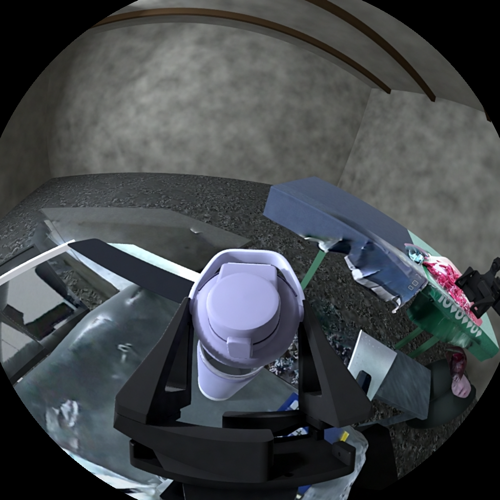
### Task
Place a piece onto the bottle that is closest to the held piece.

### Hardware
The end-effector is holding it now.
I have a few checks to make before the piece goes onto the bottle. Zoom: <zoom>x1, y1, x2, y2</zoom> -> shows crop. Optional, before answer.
<zoom>150, 250, 320, 420</zoom>
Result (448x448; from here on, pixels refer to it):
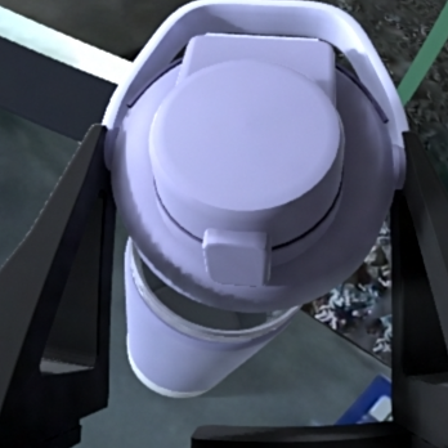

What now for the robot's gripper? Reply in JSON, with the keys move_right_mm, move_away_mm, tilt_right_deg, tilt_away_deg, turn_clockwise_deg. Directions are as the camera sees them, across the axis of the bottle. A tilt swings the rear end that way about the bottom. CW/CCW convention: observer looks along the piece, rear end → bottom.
{"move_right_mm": -0.7, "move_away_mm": -0.3, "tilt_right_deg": 12, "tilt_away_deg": 5, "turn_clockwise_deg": 0}
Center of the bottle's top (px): (227, 244)
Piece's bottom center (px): (254, 188)
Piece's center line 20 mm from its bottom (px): (253, 148)
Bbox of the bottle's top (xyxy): [130, 164, 320, 337]
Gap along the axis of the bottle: 39.6 mm
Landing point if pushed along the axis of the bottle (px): (229, 244)
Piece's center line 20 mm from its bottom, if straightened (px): (271, 148)
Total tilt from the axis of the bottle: 13°
